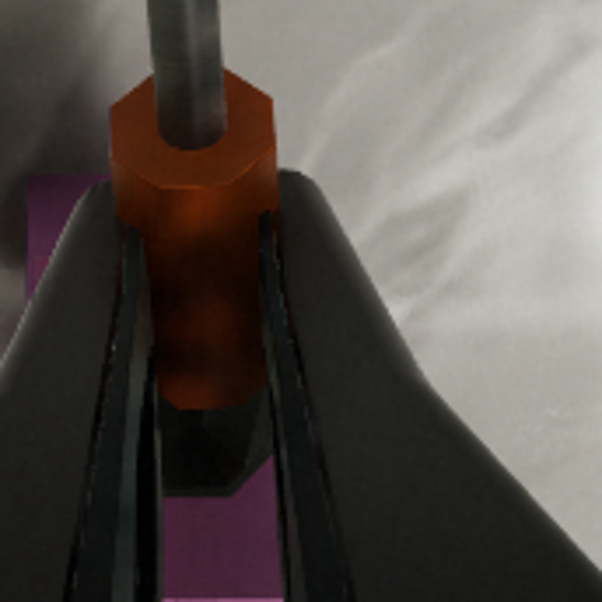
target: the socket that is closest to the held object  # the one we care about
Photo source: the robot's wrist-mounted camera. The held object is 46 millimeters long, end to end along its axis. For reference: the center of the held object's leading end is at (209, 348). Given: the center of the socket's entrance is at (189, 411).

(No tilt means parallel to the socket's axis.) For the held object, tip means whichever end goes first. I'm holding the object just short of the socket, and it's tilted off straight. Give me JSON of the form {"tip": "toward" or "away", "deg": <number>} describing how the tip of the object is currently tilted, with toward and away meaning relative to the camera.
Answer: {"tip": "toward", "deg": 13}
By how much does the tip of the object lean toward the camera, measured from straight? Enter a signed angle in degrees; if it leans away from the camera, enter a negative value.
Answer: 13°
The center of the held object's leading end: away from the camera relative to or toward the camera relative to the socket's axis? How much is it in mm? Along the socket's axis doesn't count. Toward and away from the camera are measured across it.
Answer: toward, 2.4 mm
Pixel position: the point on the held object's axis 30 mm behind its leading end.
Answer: (189, 91)
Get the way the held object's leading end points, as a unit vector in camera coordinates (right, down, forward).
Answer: [0.07, 0.72, 0.69]
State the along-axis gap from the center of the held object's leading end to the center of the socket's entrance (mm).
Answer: 20.2 mm
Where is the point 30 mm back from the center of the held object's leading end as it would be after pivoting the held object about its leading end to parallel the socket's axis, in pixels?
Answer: (240, 181)
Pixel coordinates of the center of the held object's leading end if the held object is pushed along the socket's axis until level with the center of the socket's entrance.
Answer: (192, 437)
